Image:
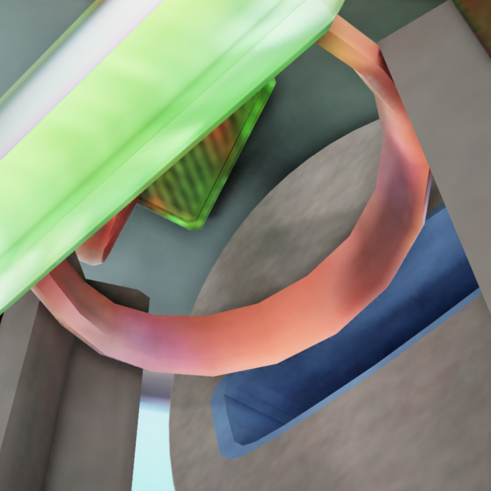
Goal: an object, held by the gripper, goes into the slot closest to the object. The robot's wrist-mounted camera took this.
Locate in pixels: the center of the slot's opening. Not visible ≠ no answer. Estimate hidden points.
(354, 323)

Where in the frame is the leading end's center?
(328, 308)

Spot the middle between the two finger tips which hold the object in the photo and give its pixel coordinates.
(237, 181)

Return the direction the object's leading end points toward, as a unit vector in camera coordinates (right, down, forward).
[0.65, 0.60, 0.46]

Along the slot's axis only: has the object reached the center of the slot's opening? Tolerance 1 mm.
no

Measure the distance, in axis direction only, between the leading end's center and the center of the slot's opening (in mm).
7

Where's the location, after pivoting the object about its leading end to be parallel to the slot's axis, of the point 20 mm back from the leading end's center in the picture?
(231, 239)

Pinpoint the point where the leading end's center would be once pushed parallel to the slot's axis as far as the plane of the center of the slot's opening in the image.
(355, 327)

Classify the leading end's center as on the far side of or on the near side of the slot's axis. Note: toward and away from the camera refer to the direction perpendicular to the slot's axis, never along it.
near side

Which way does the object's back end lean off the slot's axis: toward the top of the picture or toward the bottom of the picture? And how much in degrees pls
6 degrees up

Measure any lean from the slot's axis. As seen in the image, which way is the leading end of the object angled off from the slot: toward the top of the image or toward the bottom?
bottom

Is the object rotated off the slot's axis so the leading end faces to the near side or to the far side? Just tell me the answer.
near side

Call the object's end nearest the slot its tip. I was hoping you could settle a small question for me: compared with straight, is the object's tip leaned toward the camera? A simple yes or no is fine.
Yes
